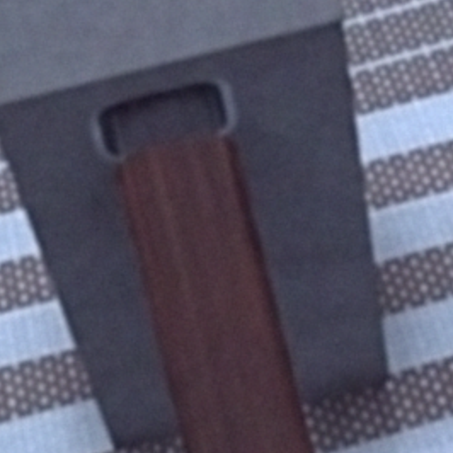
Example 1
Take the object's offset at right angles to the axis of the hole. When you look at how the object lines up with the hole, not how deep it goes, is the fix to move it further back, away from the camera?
Yes
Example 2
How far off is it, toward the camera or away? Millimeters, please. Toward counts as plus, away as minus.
+5.1 mm
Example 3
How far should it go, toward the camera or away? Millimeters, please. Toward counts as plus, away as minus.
-5.1 mm
